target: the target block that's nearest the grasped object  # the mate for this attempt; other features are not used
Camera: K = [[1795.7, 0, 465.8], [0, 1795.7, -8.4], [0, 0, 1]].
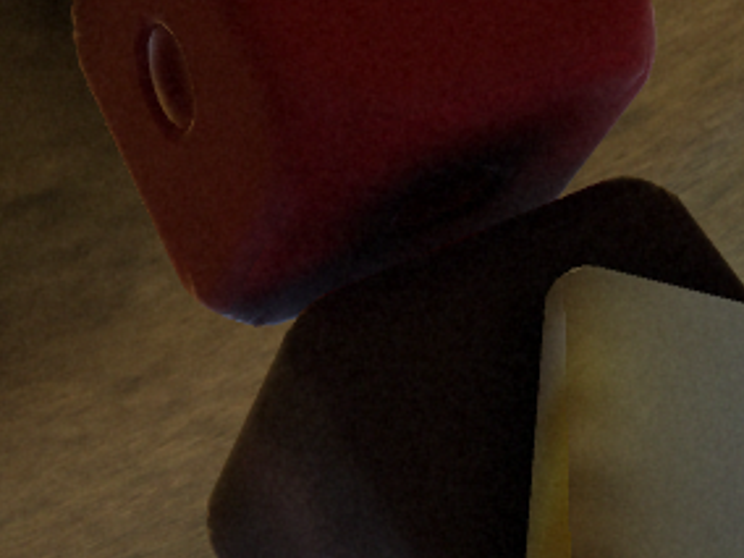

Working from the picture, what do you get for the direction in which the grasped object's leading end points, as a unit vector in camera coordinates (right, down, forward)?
[-0.53, -0.73, 0.43]
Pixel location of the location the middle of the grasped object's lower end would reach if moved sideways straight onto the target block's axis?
(475, 255)
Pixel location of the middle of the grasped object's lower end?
(415, 334)
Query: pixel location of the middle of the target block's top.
(446, 202)
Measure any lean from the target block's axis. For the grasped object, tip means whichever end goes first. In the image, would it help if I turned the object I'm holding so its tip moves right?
Yes
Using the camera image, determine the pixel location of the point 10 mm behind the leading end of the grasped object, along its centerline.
(481, 436)
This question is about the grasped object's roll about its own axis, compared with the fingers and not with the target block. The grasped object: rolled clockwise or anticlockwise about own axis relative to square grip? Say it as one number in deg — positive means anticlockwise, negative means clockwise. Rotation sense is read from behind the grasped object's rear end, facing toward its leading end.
0.8
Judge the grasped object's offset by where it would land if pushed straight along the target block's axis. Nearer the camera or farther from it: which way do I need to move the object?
Nearer the camera.
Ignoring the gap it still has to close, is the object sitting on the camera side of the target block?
No
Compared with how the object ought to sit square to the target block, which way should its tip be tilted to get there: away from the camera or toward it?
Toward it
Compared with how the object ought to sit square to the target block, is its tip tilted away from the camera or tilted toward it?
Away from the camera
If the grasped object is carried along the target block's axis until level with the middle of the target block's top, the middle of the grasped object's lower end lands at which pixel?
(389, 283)
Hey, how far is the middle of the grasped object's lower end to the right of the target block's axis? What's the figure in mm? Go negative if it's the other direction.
-7.0
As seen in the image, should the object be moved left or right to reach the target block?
Right
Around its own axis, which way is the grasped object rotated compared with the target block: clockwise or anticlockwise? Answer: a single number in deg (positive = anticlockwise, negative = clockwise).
-1.4
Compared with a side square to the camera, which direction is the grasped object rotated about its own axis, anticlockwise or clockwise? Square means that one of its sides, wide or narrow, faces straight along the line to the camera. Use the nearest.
Clockwise
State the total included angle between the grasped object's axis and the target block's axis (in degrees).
5.9
